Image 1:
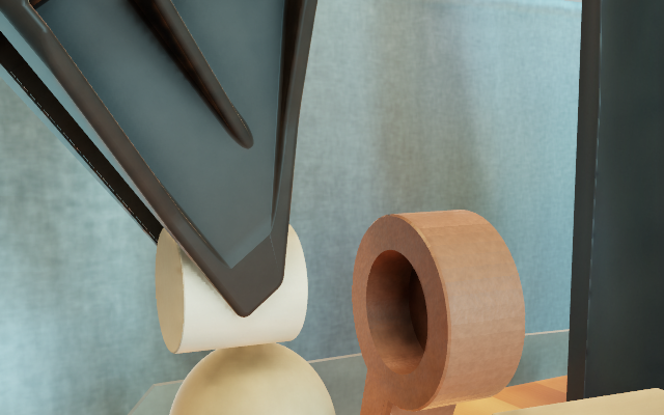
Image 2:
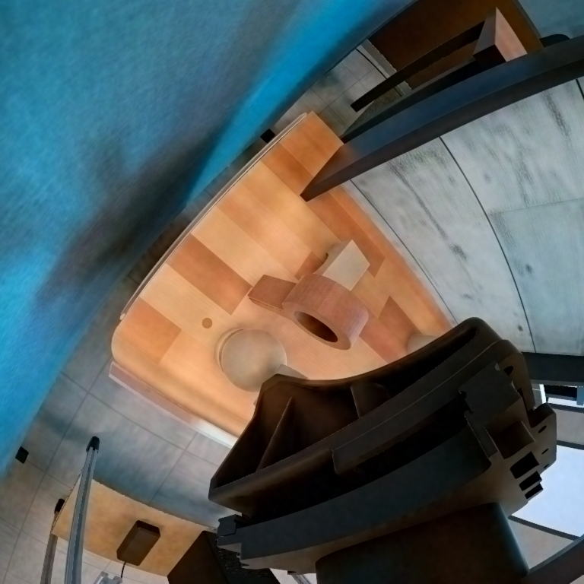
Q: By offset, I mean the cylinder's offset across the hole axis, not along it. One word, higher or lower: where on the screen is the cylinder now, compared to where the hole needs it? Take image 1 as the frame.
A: higher
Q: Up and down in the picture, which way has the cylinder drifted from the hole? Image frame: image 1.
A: Up
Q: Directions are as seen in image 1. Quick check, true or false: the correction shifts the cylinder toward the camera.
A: False
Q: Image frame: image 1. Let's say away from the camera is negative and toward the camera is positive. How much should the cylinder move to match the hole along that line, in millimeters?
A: -7 mm
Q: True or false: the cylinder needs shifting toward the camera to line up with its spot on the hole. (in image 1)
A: False
